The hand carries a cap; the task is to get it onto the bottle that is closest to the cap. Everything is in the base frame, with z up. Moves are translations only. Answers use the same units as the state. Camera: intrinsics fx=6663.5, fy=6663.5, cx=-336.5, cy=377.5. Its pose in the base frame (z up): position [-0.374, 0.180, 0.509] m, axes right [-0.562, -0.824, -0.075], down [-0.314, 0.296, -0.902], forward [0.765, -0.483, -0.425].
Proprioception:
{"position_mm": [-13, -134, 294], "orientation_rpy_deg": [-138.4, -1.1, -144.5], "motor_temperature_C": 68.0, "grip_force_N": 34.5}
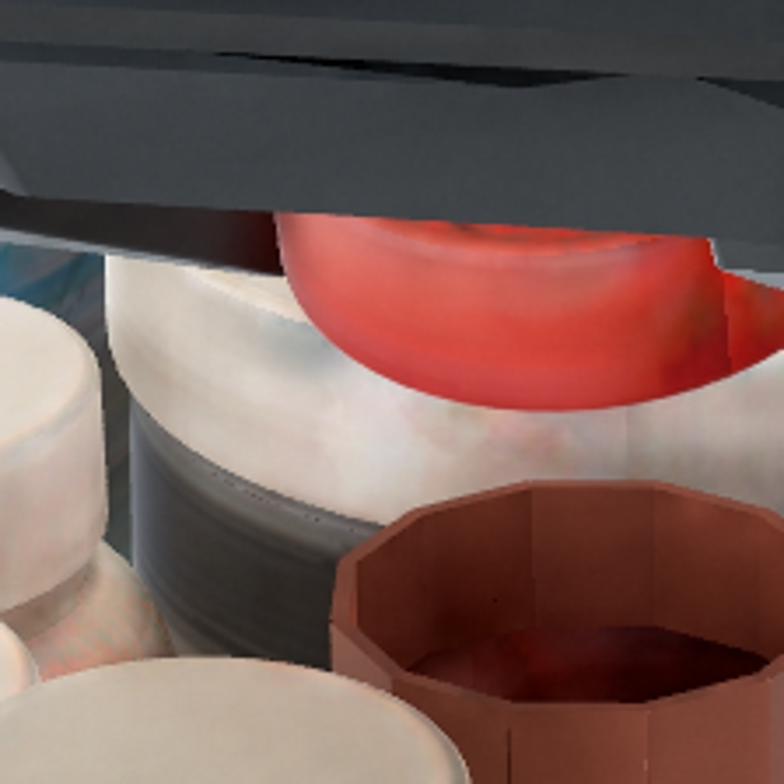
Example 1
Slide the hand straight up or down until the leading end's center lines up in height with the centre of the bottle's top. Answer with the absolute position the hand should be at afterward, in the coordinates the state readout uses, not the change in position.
[-13, -134, 262]
